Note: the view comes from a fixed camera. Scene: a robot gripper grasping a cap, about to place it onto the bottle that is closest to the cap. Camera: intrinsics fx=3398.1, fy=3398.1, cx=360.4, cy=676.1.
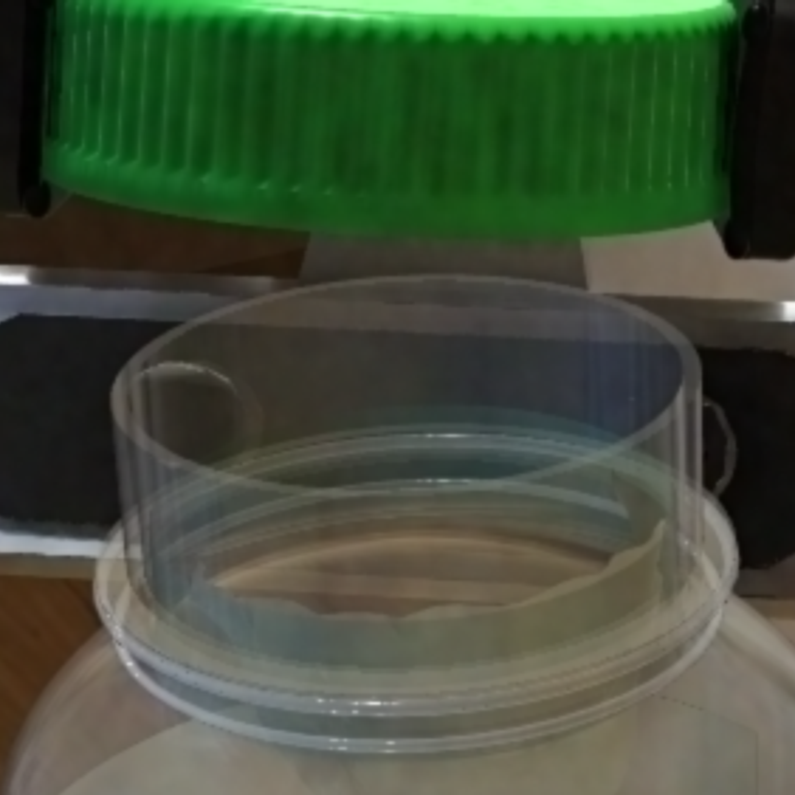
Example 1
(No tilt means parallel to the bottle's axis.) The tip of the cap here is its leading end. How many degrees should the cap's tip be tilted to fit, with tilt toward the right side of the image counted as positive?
5.7°
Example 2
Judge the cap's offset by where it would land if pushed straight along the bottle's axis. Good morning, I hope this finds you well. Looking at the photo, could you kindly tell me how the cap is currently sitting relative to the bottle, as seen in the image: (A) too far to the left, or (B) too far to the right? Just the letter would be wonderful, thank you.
A
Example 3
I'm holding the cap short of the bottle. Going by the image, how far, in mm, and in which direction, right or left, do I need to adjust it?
0.8 mm, right
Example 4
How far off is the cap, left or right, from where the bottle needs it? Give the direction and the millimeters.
0.8 mm left
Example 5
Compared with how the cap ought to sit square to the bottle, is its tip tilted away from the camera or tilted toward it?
Toward it
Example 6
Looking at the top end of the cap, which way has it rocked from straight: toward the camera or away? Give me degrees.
Away from the camera, 10.9°
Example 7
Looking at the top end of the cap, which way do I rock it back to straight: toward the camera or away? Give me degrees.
Toward the camera, 10.9°
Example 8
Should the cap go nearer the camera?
Yes
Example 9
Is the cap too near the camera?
No
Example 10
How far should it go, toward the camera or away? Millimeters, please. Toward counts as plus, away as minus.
+9.4 mm
